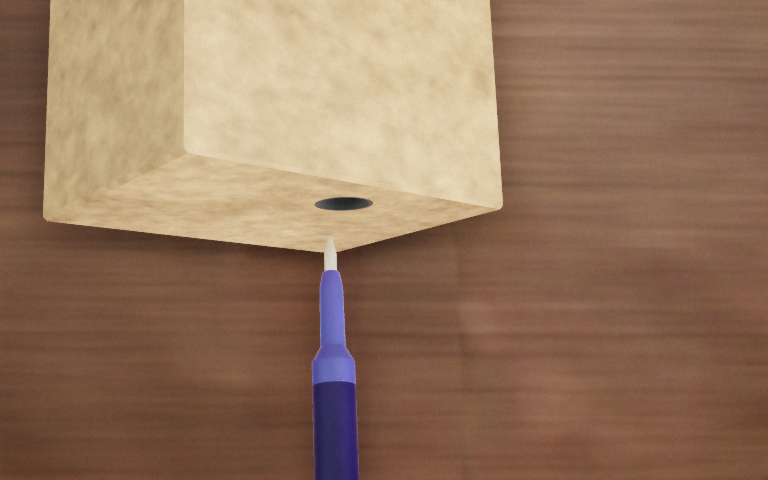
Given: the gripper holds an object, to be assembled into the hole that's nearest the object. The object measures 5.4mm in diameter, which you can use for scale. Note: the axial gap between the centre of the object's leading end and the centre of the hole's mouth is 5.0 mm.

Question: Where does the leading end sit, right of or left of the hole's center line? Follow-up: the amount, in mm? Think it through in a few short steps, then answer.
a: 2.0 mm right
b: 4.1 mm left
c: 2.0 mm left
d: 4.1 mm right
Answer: Leading end at (329,236), hole at (343,204)
Gap along the axis ≈ 5.0 mm
Pushed straight in, it lands at (328,199)
Its miss has a component of 14.9 px left
Scale that way ≈ 7.45 px/mm
Offset = 14.9 / 7.45 = 2.0 mm
=> c

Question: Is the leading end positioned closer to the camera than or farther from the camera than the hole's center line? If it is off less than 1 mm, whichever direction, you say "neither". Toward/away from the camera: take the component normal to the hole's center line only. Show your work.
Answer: Leading end at (329,236), hole at (343,204)
Gap along the axis ≈ 5.0 mm
Pushed straight in, it lands at (328,199)
Its miss has a component of 4.8 px closer to the camera
Scale that way ≈ 1.76 px/mm
Offset = 4.8 / 1.76 = 2.7 mm
=> closer

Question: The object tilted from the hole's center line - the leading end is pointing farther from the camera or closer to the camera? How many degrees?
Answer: 11° farther
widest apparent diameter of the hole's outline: 53 px
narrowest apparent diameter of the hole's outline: 12 px
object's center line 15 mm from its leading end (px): (332,347)
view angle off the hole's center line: 76°
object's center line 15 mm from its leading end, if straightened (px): (332,351)
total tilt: 11°
